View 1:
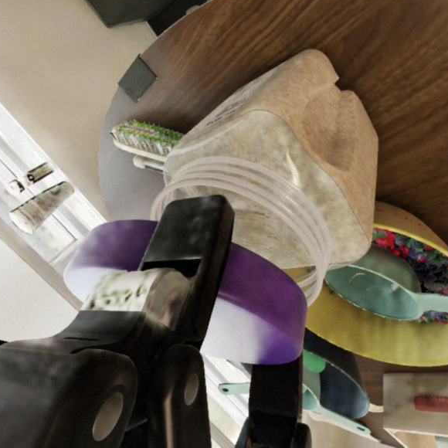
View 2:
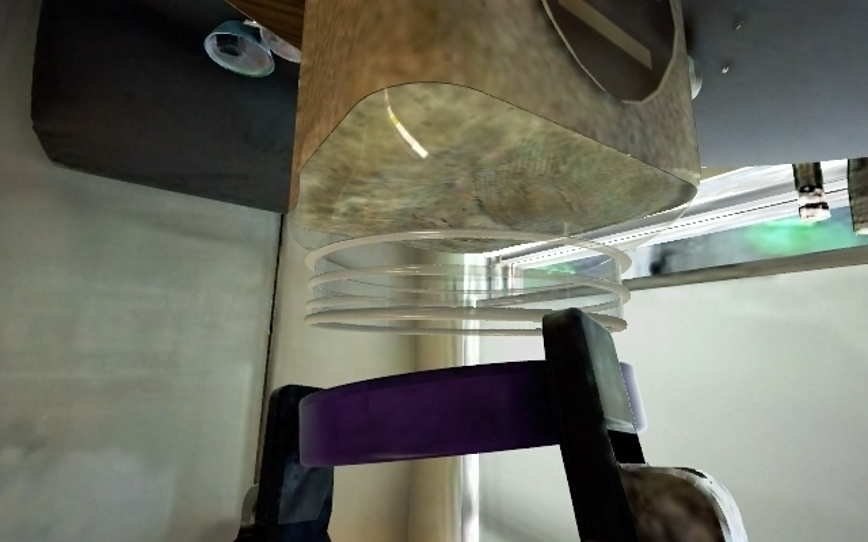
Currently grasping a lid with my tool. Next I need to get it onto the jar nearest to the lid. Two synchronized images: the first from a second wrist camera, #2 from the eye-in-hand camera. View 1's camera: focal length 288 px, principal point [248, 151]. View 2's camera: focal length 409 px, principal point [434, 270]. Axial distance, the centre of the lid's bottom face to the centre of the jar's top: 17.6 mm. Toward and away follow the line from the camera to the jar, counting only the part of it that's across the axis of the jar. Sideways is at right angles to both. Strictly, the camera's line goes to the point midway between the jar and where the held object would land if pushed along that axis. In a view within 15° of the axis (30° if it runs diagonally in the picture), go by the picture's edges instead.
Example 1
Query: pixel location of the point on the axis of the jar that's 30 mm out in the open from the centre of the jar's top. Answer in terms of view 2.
[461, 438]
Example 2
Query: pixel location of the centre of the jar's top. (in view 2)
[461, 330]
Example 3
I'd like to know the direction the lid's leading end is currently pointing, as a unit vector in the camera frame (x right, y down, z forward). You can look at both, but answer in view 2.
[-0.09, -0.92, 0.38]
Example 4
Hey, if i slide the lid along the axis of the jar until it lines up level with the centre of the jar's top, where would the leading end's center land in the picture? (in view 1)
[213, 251]
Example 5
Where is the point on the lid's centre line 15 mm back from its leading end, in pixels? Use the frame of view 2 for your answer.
[472, 443]
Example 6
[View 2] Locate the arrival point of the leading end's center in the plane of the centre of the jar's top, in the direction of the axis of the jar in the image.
[466, 331]
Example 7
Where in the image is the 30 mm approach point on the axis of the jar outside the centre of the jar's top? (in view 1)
[194, 319]
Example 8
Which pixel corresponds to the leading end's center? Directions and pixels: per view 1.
[193, 283]
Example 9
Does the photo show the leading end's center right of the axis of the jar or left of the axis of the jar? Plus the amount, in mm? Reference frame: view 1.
Left, 7.4 mm
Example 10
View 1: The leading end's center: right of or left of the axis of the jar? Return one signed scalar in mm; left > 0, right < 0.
7.4
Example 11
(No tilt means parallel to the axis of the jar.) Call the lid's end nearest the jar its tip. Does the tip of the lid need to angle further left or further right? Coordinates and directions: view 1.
Further right
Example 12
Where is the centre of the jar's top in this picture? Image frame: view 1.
[227, 257]
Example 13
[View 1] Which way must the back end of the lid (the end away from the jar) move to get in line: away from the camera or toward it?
Toward it
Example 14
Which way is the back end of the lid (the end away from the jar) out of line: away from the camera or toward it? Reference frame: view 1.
Away from the camera
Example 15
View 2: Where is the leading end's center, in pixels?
[466, 390]
